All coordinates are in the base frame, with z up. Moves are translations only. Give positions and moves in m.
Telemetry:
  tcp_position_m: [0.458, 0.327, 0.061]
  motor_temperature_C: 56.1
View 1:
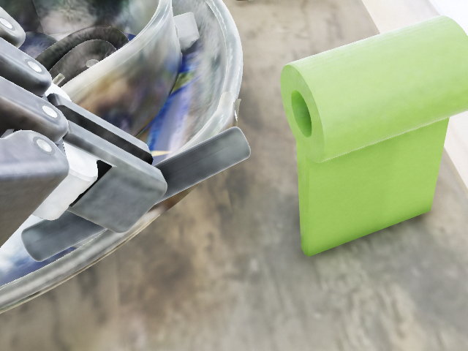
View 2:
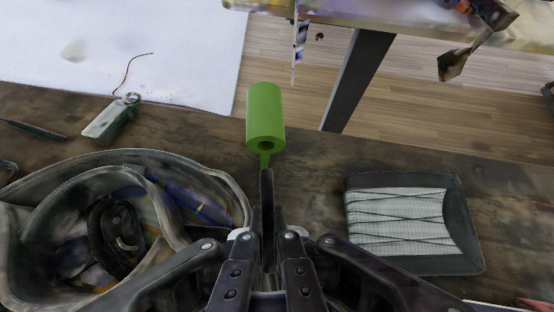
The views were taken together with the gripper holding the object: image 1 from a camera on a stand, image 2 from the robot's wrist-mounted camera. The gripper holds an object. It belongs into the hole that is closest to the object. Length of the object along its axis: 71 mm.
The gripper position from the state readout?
[0.458, 0.327, 0.061]

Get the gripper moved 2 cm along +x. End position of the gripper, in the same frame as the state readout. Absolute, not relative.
[0.478, 0.327, 0.061]

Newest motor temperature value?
56.1 C
